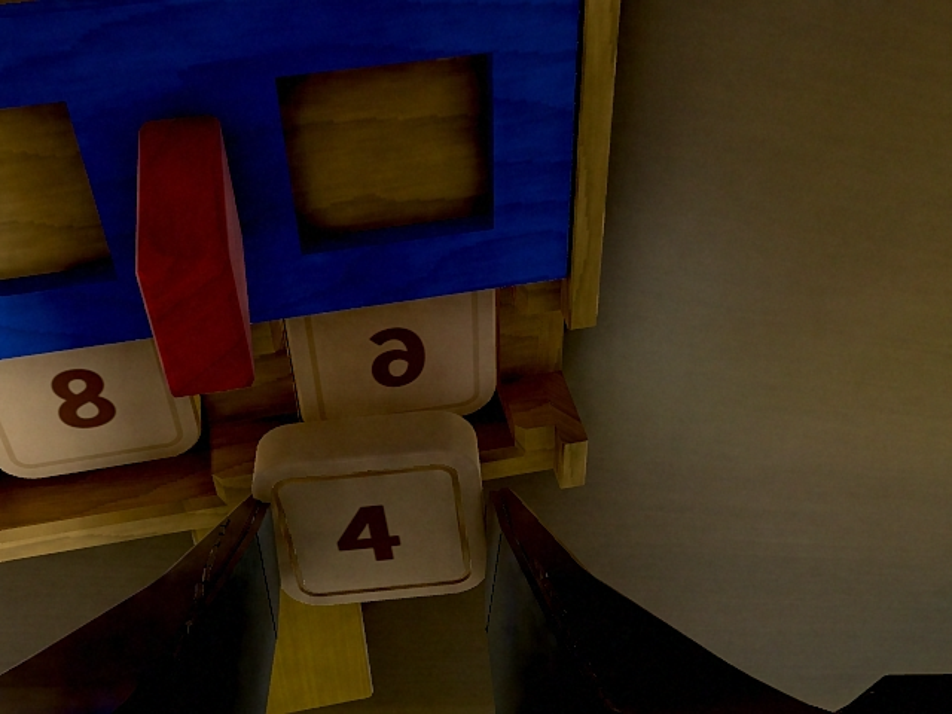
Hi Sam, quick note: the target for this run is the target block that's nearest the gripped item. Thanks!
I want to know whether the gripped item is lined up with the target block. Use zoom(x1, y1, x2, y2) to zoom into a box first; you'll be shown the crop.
zoom(90, 200, 530, 640)
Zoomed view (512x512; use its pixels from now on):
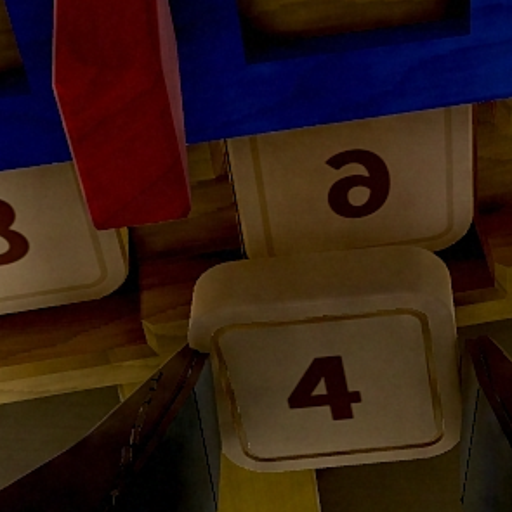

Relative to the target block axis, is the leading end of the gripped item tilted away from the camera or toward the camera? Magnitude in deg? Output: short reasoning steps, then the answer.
If it were straight, the gripped item would be seen about 49° from end-on
It's seen about 47° from end-on
Its tail end leans 49 - 47 = 2° toward the camera, so its leading end points away from the camera
Final answer: away, 2°

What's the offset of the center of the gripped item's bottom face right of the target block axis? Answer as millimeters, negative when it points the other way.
-6.3

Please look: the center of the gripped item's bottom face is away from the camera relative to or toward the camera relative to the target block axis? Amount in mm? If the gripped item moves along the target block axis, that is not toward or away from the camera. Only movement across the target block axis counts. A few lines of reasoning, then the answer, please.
Leading end at (333, 338), target block at (356, 183)
Gap along the axis ≈ 14.6 mm
Pushed straight on, it lands at (316, 249)
Its miss has a component of 56.1 px away from the camera
Scale that way ≈ 6.03 px/mm
Offset = 56.1 / 6.03 = 9.3 mm
Final answer: away, 9.3 mm

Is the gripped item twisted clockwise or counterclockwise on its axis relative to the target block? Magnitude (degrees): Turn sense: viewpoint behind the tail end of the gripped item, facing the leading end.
counterclockwise, 3°

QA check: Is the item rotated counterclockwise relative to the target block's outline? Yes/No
Yes

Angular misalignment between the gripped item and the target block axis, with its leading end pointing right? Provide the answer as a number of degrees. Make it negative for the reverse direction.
8

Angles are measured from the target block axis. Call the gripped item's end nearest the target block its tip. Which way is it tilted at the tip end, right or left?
right
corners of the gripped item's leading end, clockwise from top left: (184, 262), (445, 237), (465, 406), (233, 428)
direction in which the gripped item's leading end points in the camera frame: [-0.05, -0.65, 0.76]
